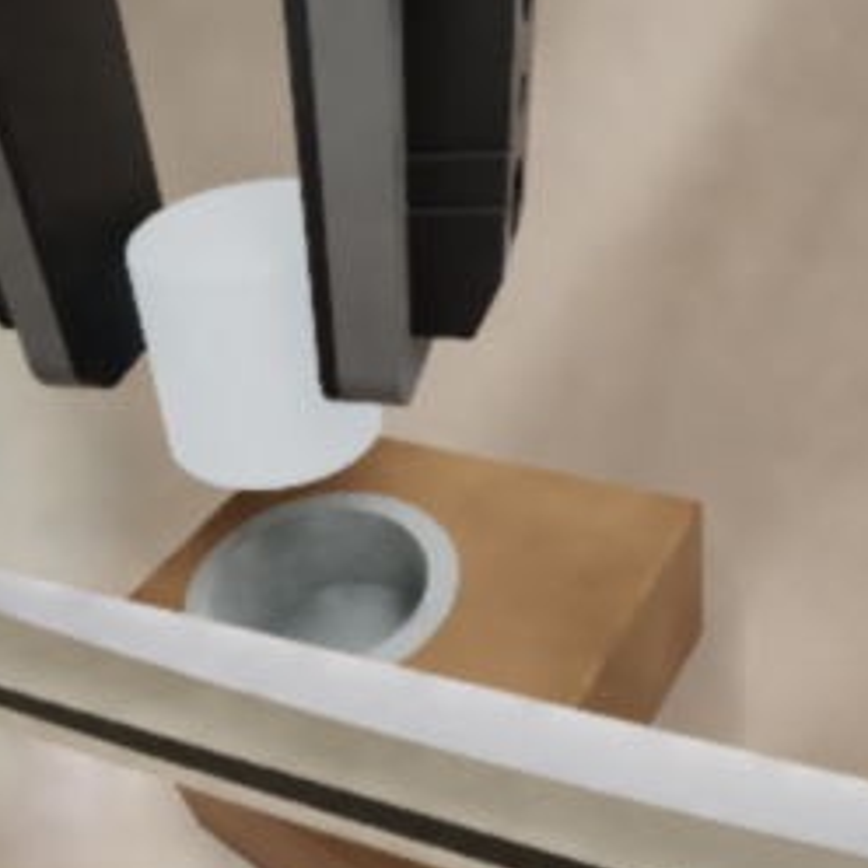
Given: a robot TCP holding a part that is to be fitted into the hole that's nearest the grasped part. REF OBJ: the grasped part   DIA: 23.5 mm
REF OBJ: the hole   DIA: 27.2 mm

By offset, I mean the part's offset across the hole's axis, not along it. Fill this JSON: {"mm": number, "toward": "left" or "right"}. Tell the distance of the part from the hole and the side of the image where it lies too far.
{"mm": 1, "toward": "right"}
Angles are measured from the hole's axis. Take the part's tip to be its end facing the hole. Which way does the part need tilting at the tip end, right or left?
Right
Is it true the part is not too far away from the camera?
No
